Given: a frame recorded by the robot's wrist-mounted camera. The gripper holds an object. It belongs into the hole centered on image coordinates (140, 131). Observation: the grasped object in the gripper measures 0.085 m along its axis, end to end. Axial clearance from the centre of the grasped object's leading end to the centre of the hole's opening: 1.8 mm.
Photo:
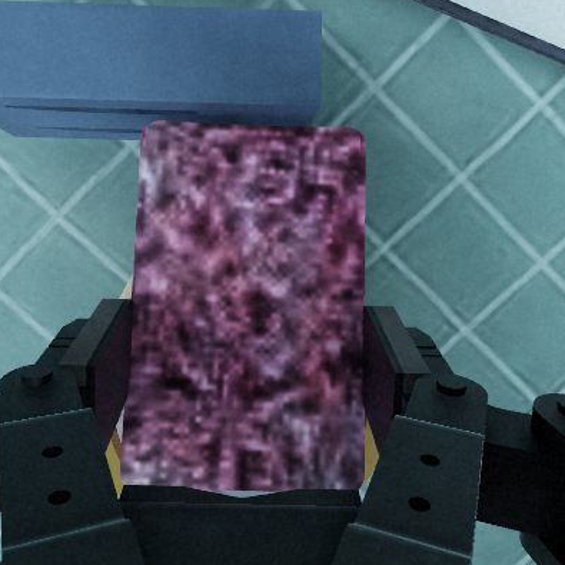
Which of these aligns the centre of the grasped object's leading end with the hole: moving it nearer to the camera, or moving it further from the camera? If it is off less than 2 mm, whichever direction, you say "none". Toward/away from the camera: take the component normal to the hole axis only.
further
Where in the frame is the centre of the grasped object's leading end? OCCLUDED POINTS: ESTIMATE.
(254, 124)
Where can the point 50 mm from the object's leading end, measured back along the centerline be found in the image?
(247, 330)
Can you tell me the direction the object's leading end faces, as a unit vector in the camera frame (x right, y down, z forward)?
[0.03, -0.98, 0.17]
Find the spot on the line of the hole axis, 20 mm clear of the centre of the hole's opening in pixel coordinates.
(136, 202)
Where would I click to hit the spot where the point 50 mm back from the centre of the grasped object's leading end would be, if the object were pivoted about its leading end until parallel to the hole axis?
(249, 330)
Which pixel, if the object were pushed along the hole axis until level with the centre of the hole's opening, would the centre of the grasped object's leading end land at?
(254, 117)
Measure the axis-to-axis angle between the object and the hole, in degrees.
0 degrees
